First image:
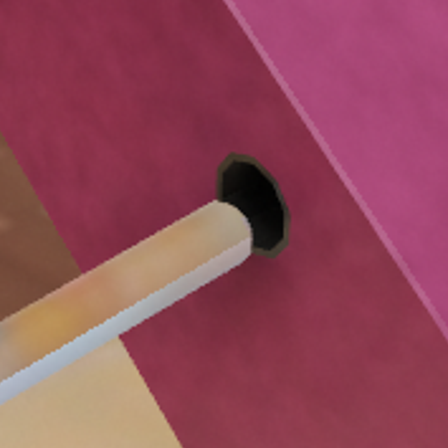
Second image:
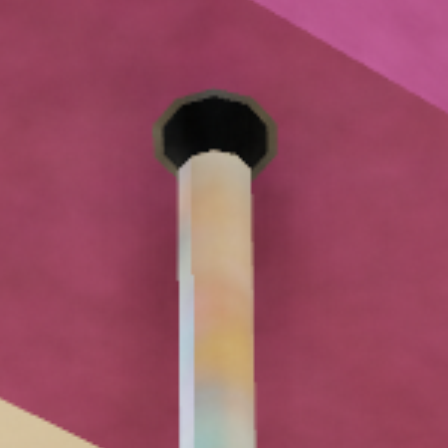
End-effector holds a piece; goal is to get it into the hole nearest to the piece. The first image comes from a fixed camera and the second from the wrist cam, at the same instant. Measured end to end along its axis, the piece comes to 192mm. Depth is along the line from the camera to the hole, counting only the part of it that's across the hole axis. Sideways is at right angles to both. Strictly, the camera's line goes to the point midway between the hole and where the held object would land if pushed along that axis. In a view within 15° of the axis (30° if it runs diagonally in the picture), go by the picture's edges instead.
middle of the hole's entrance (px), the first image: (252, 205)
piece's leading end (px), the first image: (241, 223)
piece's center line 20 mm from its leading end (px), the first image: (79, 317)
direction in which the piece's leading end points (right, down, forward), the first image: [0.79, -0.36, 0.50]
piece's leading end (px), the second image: (214, 164)
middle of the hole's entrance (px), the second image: (215, 140)
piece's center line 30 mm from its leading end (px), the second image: (217, 427)
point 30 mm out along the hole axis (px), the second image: (215, 375)
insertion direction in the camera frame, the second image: [0.04, -0.75, 0.66]
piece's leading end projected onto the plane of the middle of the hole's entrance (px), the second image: (214, 154)
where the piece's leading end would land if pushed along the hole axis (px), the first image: (251, 219)

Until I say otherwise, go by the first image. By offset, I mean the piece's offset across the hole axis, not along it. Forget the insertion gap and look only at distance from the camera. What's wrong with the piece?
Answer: Too far from the camera.

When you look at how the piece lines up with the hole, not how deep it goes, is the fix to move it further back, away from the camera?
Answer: No

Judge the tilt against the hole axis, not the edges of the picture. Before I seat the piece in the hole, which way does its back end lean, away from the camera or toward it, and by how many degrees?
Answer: Away from the camera, by 4 degrees.

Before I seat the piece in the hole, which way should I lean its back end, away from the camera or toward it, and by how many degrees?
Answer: Toward the camera, by 4 degrees.

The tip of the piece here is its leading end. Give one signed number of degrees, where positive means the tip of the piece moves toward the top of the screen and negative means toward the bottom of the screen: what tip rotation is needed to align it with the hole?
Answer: -5

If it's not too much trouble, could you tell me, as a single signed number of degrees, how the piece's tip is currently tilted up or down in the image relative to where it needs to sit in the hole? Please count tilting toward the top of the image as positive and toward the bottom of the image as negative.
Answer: +5°
